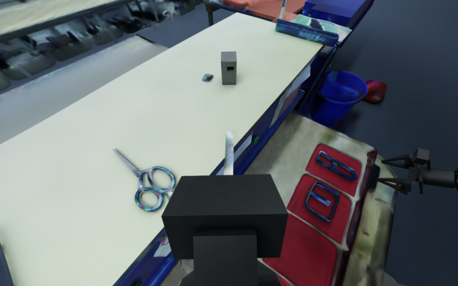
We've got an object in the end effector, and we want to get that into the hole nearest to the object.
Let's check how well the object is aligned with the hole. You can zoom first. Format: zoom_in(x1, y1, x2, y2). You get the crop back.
zoom_in(160, 30, 300, 170)
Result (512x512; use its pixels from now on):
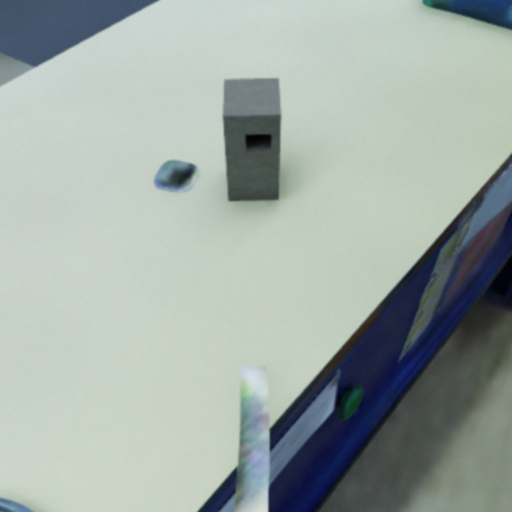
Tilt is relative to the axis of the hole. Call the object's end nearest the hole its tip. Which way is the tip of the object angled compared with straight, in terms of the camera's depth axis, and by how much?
Away from the camera, 14°
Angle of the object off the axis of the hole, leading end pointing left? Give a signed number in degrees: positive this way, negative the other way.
+1
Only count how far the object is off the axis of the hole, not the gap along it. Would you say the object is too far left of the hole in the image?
Yes
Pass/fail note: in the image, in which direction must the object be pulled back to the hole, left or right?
Right
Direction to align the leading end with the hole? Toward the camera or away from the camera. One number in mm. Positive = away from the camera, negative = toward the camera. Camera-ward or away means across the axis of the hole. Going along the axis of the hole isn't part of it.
-4.7
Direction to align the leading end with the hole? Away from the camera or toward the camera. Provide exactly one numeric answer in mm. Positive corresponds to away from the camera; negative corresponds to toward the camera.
-4.7
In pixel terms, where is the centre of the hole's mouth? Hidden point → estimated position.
[258, 142]
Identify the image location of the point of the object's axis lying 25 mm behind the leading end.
[254, 400]
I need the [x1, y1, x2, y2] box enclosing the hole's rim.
[245, 134, 271, 151]
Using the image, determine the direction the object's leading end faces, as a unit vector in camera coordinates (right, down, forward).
[-0.01, -0.71, 0.71]
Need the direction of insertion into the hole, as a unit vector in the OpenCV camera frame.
[-0.01, -0.85, 0.52]
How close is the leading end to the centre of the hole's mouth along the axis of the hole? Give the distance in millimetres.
220.9 mm
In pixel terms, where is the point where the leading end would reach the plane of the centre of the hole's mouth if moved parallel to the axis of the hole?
[251, 148]
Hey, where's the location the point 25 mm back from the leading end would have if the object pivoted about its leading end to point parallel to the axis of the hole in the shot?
[253, 406]
